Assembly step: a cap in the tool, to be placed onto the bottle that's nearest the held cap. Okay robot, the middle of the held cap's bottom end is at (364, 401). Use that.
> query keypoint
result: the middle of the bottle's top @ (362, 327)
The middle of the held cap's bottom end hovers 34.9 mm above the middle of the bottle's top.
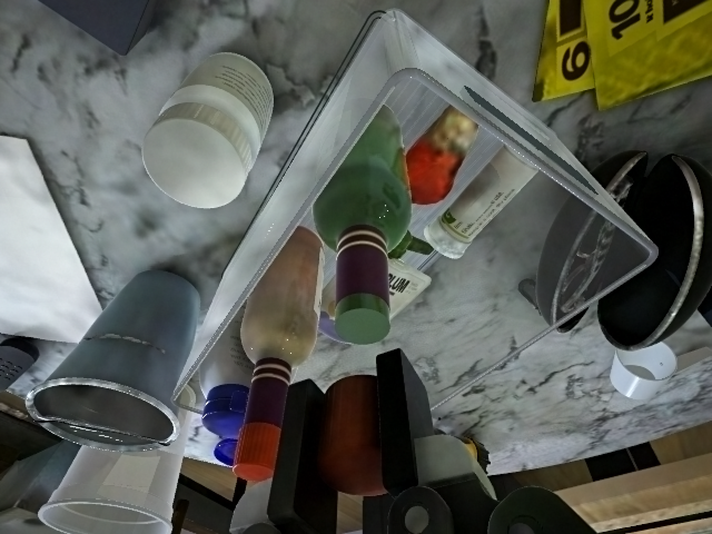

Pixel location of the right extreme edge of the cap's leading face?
(405, 402)
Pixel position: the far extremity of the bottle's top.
(362, 345)
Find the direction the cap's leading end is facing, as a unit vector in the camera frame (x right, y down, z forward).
[0.02, -0.55, 0.83]
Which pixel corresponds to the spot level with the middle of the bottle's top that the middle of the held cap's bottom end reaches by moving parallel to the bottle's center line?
(363, 312)
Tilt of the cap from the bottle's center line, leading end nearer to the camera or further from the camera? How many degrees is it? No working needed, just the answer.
Further, 8 deg
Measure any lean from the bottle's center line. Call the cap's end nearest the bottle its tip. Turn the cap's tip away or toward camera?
toward
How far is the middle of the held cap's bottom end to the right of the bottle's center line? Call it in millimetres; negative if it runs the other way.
0.5
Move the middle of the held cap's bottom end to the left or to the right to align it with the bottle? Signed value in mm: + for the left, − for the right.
0.5
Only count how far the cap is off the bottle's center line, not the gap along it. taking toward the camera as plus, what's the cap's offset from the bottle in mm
+7.9 mm
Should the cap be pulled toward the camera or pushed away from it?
pushed
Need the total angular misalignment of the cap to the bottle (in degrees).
8 deg
